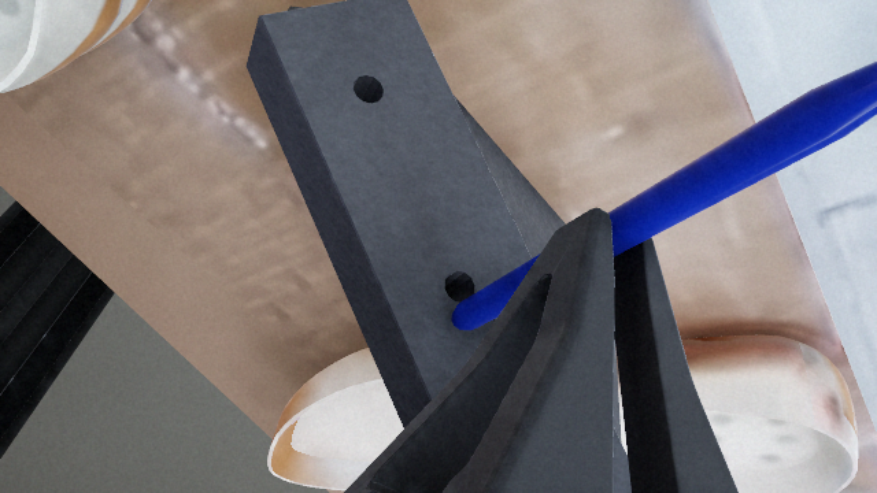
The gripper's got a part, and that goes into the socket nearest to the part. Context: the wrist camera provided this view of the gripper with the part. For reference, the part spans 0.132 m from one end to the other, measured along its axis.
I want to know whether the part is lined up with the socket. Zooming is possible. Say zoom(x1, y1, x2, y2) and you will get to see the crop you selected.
zoom(410, 230, 590, 410)
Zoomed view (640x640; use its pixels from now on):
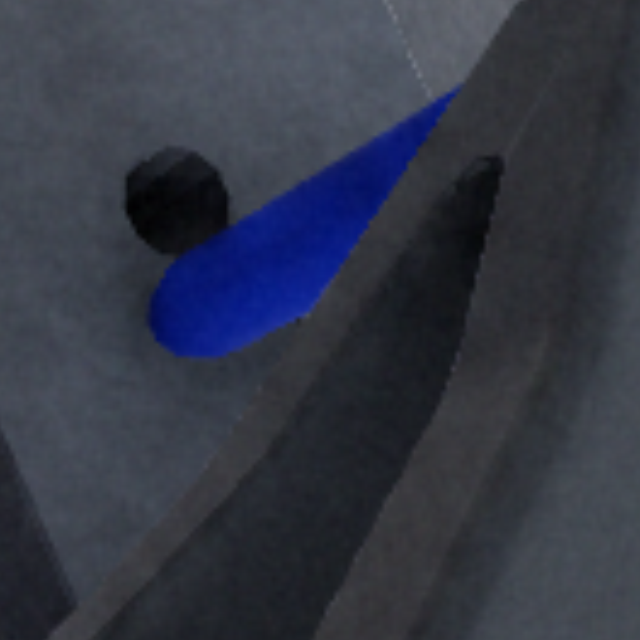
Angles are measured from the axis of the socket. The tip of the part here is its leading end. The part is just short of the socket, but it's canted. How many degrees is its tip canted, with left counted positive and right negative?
+3.9°
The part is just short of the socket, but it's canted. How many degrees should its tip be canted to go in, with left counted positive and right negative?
-3.9°
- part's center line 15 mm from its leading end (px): [279, 263]
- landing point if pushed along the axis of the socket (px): [177, 321]
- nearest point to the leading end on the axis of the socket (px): [182, 198]
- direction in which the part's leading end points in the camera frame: [-0.42, 0.33, 0.84]
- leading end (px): [182, 317]
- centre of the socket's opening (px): [177, 201]
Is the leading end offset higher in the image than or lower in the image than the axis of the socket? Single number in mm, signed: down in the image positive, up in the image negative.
+9.2
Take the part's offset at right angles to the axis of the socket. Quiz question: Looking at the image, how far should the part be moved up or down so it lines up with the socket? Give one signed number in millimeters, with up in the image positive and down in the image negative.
+9.2 mm
